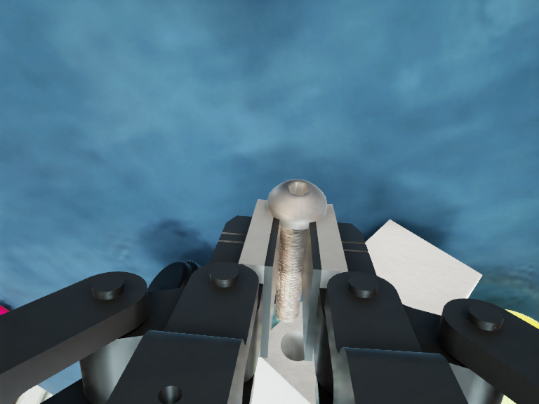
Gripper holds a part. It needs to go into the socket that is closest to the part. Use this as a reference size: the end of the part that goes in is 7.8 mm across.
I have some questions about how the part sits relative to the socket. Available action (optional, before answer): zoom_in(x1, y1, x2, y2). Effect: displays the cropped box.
zoom_in(210, 260, 350, 400)
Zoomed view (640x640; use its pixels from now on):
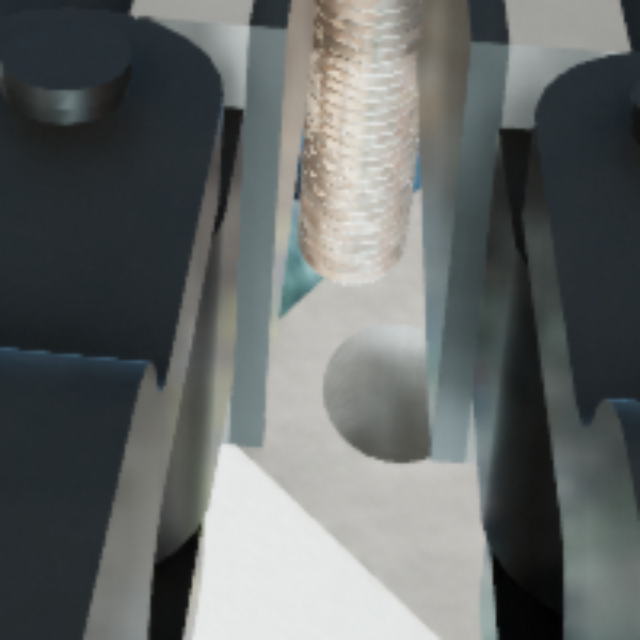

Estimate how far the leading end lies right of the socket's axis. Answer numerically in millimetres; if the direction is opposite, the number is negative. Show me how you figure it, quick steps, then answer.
Leading end at (351, 244), socket at (396, 391)
Gap along the axis ≈ 23.8 mm
Pushed straight in, it lands at (333, 405)
Its miss has a component of 60.8 px left
Scale that way ≈ 12.47 px/mm
Offset = 60.8 / 12.47 = 4.9 mm
Answer: -4.9

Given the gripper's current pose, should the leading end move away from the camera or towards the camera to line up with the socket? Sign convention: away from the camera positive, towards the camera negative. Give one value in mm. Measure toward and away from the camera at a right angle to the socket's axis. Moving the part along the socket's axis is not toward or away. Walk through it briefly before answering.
Leading end at (351, 244), socket at (396, 391)
Gap along the axis ≈ 23.8 mm
Pushed straight in, it lands at (333, 405)
Its miss has a component of 23.8 px towards the camera
Scale that way ≈ 11.63 px/mm
Offset = 23.8 / 11.63 = 2.0 mm
Answer: +2.0

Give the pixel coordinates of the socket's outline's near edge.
(388, 462)

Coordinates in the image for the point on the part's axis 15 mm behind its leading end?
(362, 119)
